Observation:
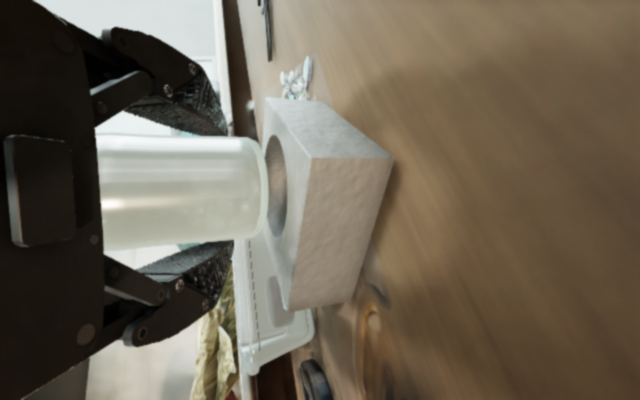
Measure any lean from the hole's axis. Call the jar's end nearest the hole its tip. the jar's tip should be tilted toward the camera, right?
yes
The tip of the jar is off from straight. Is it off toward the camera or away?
away
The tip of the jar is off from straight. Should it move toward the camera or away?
toward
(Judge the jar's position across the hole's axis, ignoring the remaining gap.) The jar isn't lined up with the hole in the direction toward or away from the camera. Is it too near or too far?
Too far
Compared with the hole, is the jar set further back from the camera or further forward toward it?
Further back
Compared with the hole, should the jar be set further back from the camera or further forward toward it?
Further forward
